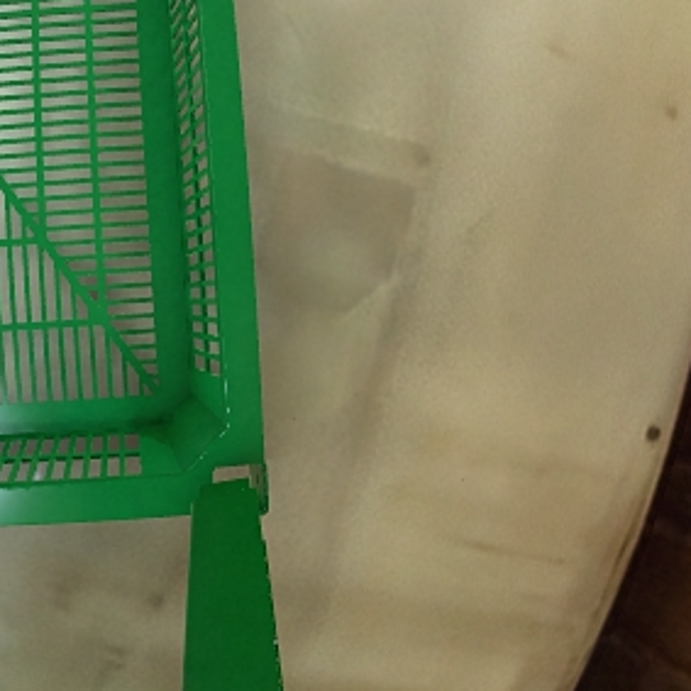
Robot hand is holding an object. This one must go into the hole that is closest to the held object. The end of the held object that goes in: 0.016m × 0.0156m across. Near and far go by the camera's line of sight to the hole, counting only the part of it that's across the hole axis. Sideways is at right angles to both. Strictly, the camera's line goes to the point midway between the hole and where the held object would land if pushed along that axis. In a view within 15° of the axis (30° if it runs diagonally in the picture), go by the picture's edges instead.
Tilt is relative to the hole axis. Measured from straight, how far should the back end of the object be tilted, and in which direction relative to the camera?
8°, toward the camera

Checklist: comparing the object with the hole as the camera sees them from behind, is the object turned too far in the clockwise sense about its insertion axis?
No

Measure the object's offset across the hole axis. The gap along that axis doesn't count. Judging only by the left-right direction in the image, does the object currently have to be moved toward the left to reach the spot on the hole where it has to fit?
No

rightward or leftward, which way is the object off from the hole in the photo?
leftward

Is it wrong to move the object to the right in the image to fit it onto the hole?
No

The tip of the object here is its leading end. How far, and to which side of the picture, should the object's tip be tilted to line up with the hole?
11° to the left
